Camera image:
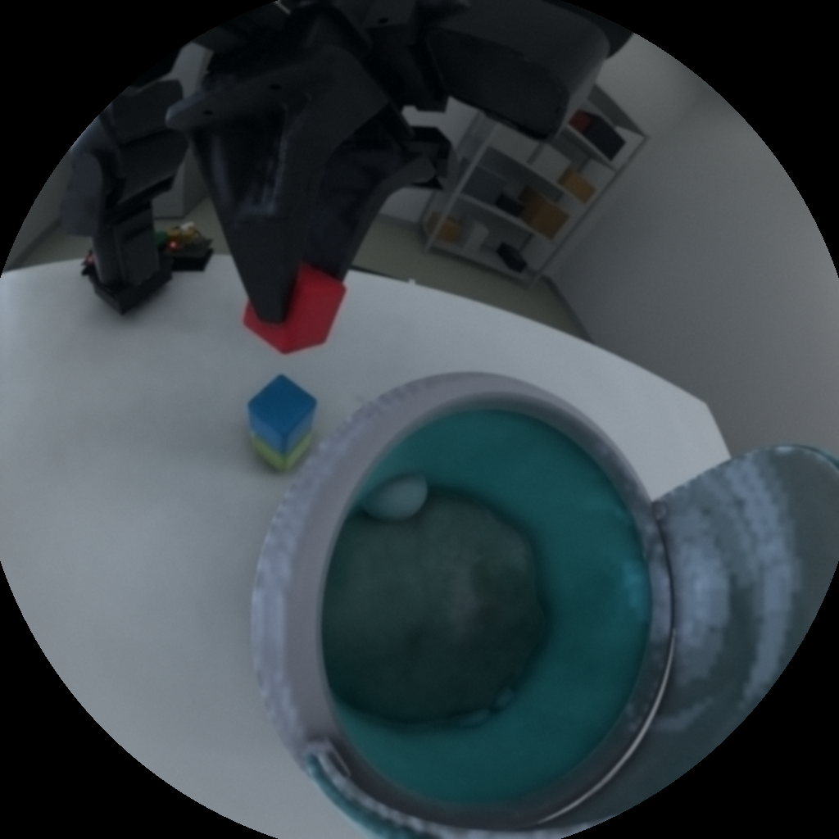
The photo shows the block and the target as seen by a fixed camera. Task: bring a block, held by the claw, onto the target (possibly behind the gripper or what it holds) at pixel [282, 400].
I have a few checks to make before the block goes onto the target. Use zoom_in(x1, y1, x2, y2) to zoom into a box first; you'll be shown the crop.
zoom_in(120, 210, 380, 470)
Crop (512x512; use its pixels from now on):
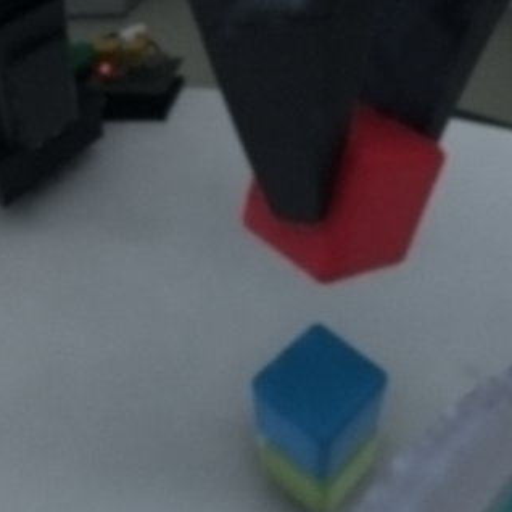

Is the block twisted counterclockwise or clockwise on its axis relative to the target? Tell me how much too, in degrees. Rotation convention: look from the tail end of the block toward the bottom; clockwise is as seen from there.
6 deg clockwise

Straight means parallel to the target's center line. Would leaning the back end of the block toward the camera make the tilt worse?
No

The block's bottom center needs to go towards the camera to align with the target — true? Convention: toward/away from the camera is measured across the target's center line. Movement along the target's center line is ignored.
Yes

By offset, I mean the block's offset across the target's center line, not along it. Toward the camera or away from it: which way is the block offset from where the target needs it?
Away
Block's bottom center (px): x=321, y=247
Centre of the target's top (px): x=320, y=375
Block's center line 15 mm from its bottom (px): x=343, y=176
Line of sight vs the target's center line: 33 deg
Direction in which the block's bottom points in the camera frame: [-0.46, 0.74, 0.49]
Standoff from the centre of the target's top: 38.2 mm
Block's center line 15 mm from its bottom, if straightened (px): x=328, y=187
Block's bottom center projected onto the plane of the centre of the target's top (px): x=312, y=359
